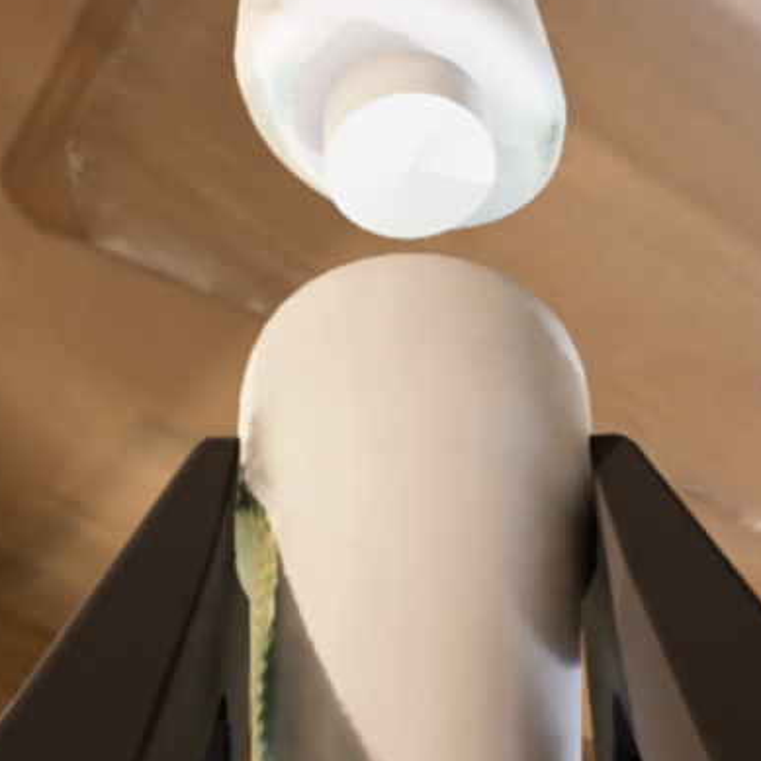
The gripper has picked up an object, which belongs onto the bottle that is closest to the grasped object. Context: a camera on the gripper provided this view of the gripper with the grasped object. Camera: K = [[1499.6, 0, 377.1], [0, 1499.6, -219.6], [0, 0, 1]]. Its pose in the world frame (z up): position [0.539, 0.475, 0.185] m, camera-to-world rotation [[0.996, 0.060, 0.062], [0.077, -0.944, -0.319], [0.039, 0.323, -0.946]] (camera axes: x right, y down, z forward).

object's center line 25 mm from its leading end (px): [412, 709]
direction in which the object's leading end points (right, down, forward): [0.03, -0.33, 0.94]
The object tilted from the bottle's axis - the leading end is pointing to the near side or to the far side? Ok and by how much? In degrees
0 degrees
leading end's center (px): [415, 389]
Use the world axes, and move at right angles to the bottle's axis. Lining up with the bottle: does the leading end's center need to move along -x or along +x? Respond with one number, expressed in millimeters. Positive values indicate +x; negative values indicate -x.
1.8
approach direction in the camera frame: [-0.04, -0.32, 0.95]
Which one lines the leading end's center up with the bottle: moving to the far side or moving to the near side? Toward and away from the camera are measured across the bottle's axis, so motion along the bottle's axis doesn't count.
far side
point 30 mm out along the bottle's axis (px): [434, 398]
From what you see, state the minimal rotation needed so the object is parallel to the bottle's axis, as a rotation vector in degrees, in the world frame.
[-1, 4, 0]
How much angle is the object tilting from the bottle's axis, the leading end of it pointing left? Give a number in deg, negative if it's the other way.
-4
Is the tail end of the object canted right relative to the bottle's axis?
no
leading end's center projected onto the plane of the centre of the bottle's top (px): [392, 141]
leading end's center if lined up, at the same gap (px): [437, 420]
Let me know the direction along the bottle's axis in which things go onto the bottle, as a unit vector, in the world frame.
[0.00, 0.00, -1.00]
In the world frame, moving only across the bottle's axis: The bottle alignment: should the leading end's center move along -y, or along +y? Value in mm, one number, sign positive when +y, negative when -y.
-2.6
